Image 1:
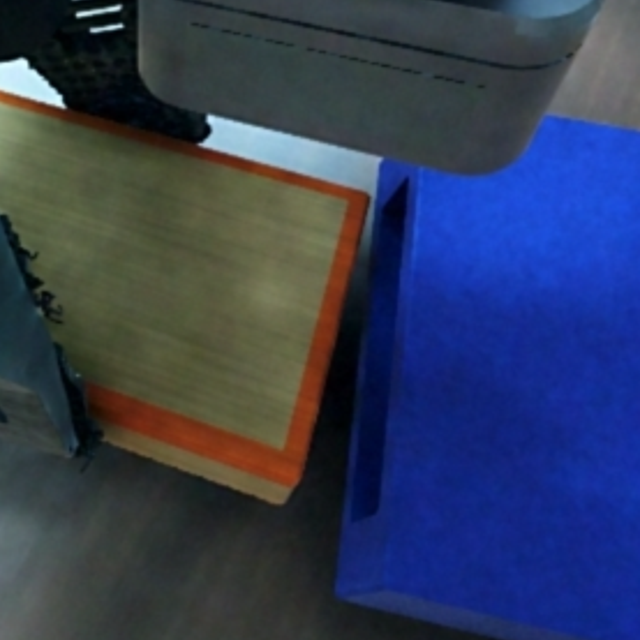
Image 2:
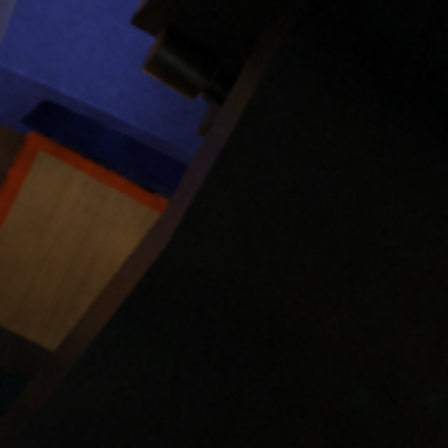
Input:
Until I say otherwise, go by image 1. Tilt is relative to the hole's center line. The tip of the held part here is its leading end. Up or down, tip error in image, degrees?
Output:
Down 6°
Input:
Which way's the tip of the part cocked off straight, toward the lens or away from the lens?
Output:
Toward
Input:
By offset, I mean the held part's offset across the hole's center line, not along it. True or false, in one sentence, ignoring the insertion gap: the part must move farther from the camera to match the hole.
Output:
False, it must not move farther from the camera.
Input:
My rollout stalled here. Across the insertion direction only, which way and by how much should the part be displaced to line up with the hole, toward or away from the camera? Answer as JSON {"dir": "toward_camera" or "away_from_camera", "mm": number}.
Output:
{"dir": "toward_camera", "mm": 1.8}
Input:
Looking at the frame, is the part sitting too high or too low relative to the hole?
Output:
Too low
